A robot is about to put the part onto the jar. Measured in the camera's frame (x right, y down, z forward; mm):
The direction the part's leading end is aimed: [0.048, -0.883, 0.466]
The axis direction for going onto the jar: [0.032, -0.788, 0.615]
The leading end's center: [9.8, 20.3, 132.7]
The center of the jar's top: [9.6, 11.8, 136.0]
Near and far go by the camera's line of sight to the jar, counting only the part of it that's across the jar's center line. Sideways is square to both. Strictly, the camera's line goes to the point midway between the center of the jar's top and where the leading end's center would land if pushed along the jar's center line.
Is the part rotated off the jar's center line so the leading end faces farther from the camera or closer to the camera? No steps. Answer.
closer
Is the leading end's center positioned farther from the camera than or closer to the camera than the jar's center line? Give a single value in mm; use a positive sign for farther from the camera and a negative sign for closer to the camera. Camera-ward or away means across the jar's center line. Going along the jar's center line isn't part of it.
+3
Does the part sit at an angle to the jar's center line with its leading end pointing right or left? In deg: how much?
right, 2 degrees
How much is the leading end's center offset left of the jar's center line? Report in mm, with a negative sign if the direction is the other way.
0
